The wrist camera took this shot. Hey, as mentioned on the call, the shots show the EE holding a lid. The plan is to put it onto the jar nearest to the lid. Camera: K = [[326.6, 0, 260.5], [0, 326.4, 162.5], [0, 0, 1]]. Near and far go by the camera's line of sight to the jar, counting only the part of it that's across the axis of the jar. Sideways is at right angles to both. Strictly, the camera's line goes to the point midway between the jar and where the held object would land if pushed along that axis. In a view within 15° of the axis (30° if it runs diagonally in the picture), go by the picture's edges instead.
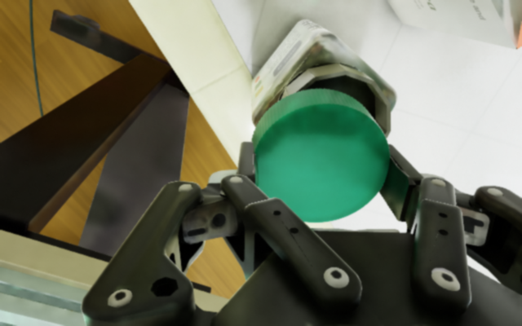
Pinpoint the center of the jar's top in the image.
(335, 128)
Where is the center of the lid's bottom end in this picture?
(313, 150)
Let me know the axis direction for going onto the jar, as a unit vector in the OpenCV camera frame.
[-0.03, -0.47, 0.88]
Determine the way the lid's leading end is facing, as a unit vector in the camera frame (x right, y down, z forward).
[-0.03, -0.50, 0.87]
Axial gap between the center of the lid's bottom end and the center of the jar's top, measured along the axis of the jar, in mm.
4.7 mm
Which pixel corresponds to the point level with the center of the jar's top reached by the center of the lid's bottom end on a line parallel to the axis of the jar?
(311, 146)
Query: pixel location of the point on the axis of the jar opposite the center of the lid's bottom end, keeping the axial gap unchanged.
(337, 132)
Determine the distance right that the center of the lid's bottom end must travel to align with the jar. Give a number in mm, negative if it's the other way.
14.9
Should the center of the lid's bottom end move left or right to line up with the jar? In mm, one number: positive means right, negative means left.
14.9
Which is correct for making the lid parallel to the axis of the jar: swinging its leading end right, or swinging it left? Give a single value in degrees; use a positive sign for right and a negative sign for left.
-1
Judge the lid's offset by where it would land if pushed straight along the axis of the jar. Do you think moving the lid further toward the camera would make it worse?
No
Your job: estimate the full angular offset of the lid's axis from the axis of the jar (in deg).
1 degree
